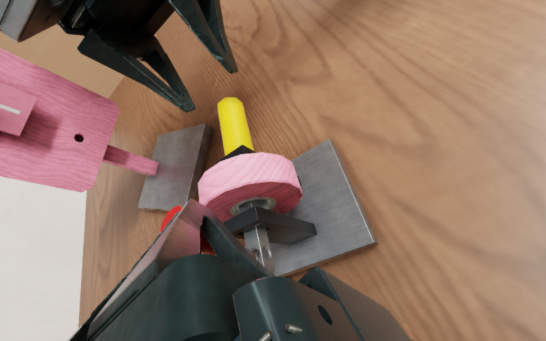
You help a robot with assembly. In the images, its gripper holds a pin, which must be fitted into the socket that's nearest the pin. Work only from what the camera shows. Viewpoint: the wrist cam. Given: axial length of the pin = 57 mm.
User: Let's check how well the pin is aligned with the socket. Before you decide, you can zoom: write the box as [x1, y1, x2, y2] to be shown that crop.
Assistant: [210, 190, 310, 290]
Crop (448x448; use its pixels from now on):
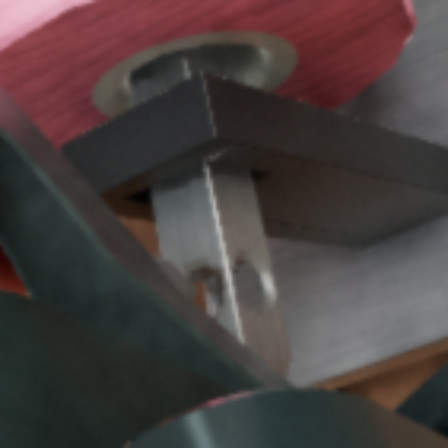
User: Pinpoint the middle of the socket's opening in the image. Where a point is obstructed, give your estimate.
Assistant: (198, 293)
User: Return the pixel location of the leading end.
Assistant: (190, 294)
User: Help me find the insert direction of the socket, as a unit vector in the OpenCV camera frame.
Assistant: [0.57, 0.30, 0.76]
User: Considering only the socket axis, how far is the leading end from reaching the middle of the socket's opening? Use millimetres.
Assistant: 2.7 mm
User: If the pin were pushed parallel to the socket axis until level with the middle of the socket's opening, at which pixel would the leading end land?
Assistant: (202, 295)
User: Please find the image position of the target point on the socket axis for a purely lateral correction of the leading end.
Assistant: (186, 292)
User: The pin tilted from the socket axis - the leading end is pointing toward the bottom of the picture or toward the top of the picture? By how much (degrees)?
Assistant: Can't tell exactly from this view: probably between 6 degrees down and 35 degrees down. A closer look or another angle would help.
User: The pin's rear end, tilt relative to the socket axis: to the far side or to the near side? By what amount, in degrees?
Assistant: Can't tell exactly from this view: probably between 13 degrees to the near side and 16 degrees to the far side. A closer look or another angle would help.
